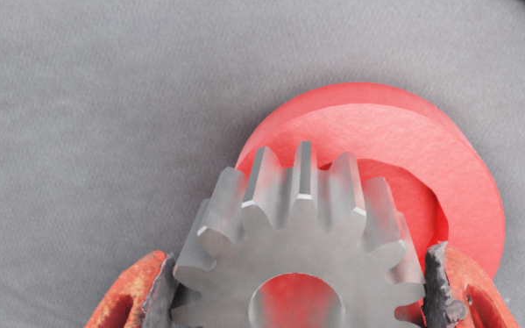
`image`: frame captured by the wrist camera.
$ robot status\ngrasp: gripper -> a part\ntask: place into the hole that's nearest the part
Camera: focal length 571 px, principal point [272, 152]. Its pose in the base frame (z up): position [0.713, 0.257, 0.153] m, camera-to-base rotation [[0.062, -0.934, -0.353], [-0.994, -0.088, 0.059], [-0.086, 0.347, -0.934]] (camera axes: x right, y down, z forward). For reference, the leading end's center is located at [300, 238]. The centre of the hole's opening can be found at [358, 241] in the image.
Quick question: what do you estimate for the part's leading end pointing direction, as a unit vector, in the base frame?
[0.00, 0.02, -1.00]
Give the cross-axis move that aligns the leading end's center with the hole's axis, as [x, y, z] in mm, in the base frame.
[-14.2, -14.9, 0.0]
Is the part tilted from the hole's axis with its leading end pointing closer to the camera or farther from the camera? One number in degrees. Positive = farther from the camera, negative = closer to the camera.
0
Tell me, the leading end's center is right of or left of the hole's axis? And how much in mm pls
13.1 mm left
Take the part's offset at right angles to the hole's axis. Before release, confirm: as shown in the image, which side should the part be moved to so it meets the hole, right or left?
Right
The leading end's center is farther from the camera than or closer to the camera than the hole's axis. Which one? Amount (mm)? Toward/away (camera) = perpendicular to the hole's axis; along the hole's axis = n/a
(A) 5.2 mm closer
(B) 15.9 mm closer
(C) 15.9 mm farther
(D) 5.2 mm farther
B
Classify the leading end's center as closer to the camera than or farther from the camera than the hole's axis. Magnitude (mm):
15.9 mm closer
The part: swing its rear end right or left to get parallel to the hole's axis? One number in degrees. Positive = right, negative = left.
-1
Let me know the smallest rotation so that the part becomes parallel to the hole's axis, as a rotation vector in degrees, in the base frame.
[-1, 0, 0]
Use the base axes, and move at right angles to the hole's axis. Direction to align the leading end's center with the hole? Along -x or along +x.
-x
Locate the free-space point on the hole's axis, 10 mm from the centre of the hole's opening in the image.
[360, 261]
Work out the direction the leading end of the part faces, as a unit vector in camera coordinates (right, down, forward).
[0.07, -0.35, 0.94]
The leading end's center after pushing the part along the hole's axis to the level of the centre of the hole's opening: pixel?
[304, 185]
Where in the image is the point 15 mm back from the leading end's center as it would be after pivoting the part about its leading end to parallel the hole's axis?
[296, 279]
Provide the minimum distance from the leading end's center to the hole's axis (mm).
20.6
